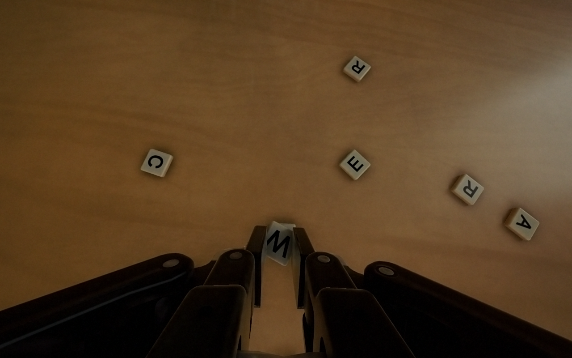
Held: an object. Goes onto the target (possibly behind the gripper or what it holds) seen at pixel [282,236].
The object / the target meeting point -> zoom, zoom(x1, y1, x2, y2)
zoom(230, 190, 330, 290)
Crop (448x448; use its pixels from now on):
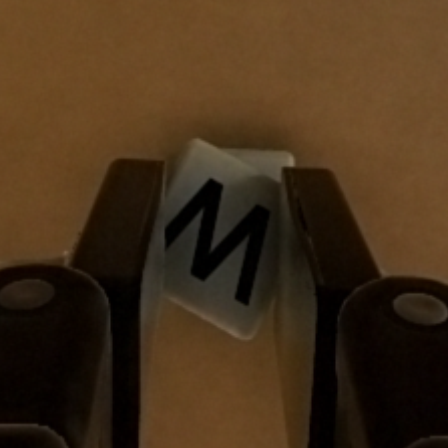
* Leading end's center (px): [220, 234]
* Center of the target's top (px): [236, 207]
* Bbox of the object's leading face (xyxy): [120, 134, 317, 339]
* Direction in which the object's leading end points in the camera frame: [-0.05, 0.21, 0.98]

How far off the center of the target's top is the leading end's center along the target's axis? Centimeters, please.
Hard to tell when looking along the axis: probably 1.80 to 3.30 cm. A look from the side would settle it.
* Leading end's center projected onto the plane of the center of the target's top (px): [221, 210]

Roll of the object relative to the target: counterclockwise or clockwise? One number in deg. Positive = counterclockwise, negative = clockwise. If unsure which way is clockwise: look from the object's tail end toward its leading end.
-25.7

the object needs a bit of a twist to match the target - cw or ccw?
ccw

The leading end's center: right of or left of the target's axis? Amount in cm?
0.25 cm left

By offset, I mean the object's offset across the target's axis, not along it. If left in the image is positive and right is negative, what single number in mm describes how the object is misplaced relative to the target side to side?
+2.5 mm
